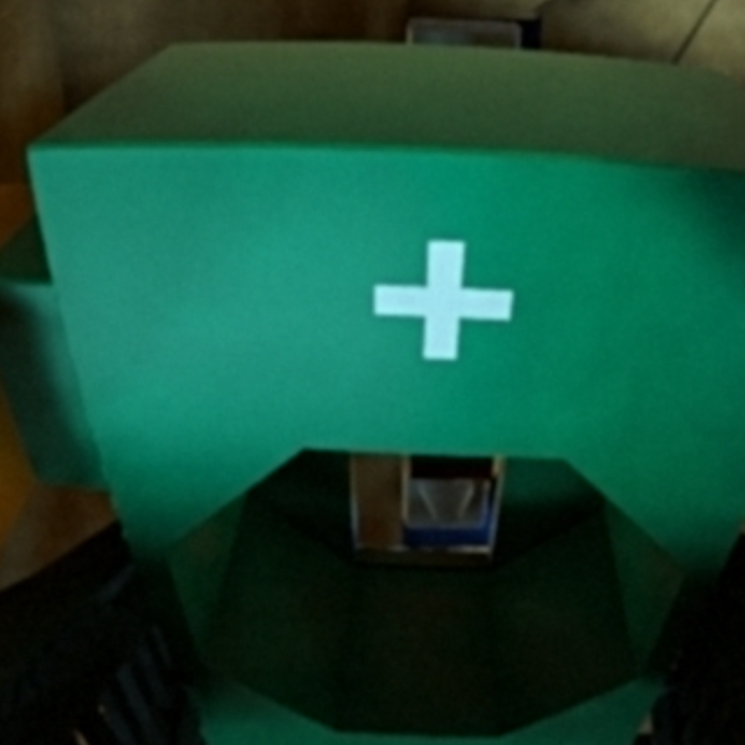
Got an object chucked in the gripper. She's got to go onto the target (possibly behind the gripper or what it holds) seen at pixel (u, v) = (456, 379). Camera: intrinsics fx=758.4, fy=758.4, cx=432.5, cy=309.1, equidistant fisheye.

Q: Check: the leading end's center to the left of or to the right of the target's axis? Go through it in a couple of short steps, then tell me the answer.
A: Leading end at [428, 429], target at [456, 379]
Gap along the axis ≈ 17.6 mm
Pushed straight on, it lands at [429, 361]
Its miss has a component of 26.6 px to the left
Scale that way ≈ 6.53 px/mm
Offset = 26.6 / 6.53 = 4.1 mm
Final answer: Left

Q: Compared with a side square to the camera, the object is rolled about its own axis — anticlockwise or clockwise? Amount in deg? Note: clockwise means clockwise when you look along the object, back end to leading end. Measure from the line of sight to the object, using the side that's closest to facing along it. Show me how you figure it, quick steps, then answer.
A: Across its leading end, its midline runs from [214, 417] to [641, 435]
Square to the camera, that would run from [215, 420] to [642, 432]
So it's rolled about 1° clockwise
Final answer: Clockwise, 1°

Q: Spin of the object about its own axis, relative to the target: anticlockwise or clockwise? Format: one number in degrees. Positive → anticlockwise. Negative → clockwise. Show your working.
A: Across its leading end, its midline runs from [214, 417] to [641, 435]
Matched to the target, that would run from [215, 419] to [642, 432]
So it's rolled about 1° clockwise
Final answer: -1

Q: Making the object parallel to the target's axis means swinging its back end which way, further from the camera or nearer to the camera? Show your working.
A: If it were straight, the object would be seen about 36° from end-on
It's seen about 41° from end-on
Its back end leans 41 - 36 = 5° further from the camera, so its leading end points nearer to the camera
Final answer: Nearer

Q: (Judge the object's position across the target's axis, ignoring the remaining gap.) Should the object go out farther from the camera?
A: Yes

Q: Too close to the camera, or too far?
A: Too close.

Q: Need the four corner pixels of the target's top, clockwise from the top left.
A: [408, 252], [516, 255], [495, 484], [405, 482]

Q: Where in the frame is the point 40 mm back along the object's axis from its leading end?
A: [421, 698]

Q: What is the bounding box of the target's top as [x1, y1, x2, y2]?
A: [405, 252, 516, 484]

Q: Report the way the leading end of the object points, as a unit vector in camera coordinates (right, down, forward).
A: [0.01, -0.53, 0.85]
